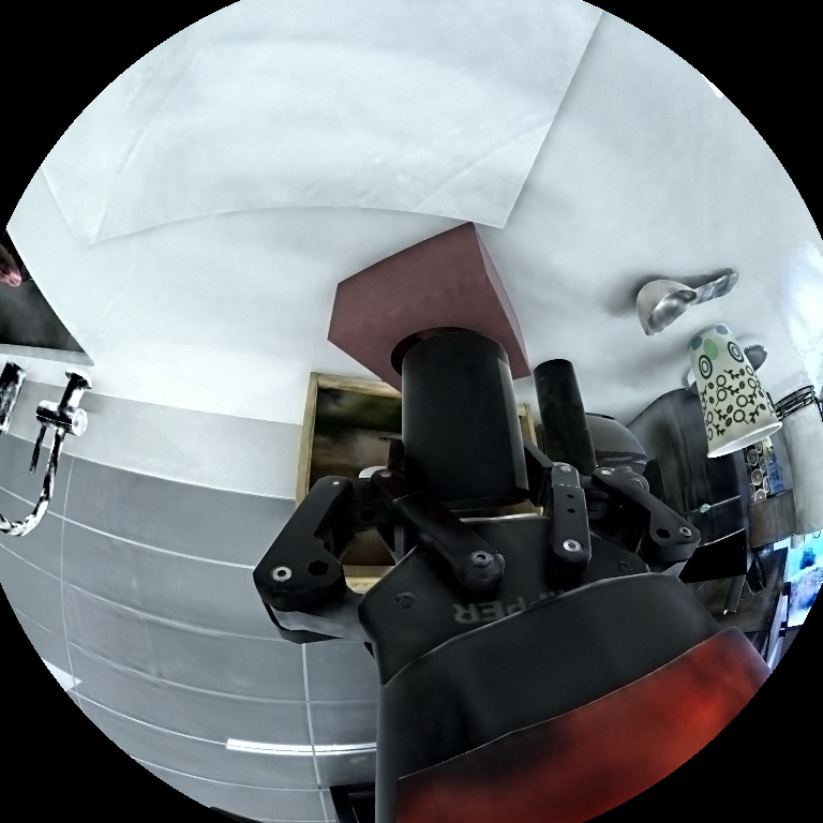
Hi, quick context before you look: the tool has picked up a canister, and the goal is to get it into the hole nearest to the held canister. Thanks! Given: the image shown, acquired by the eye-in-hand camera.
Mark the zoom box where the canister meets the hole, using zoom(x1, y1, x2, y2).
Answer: zoom(280, 220, 620, 560)
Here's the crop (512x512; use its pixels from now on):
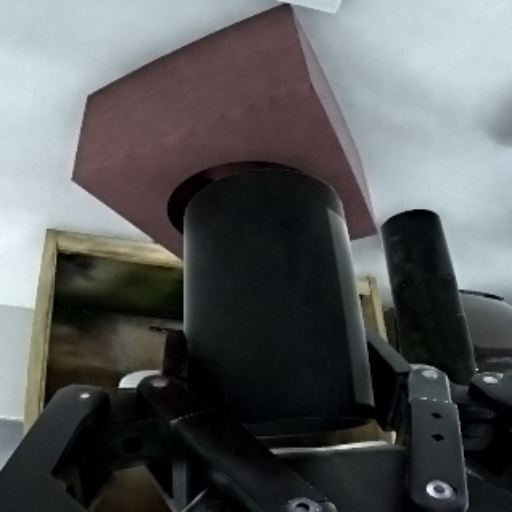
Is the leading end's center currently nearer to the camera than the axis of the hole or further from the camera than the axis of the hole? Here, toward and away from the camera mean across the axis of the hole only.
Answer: nearer
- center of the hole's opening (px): (246, 211)
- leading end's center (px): (263, 214)
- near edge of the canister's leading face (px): (260, 166)
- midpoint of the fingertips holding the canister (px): (269, 348)
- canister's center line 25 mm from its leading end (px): (268, 271)
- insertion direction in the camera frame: [-0.01, -0.92, 0.40]
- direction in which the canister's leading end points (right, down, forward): [-0.02, -0.92, 0.39]
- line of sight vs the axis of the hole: 57°
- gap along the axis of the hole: 4.1 mm
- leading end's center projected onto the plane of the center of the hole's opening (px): (262, 205)
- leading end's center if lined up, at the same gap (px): (247, 220)
